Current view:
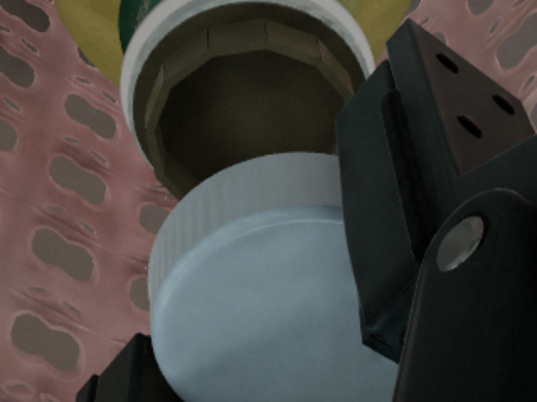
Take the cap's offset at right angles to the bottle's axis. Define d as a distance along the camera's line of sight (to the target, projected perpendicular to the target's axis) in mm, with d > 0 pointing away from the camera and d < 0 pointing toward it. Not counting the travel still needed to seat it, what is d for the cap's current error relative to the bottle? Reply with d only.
4.3
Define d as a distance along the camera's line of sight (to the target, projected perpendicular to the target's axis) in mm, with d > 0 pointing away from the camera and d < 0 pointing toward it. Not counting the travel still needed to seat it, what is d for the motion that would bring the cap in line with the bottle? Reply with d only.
-4.3
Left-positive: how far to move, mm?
3.1 mm
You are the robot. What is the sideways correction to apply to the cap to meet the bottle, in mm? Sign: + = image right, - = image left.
-3.1 mm
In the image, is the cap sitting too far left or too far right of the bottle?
Right
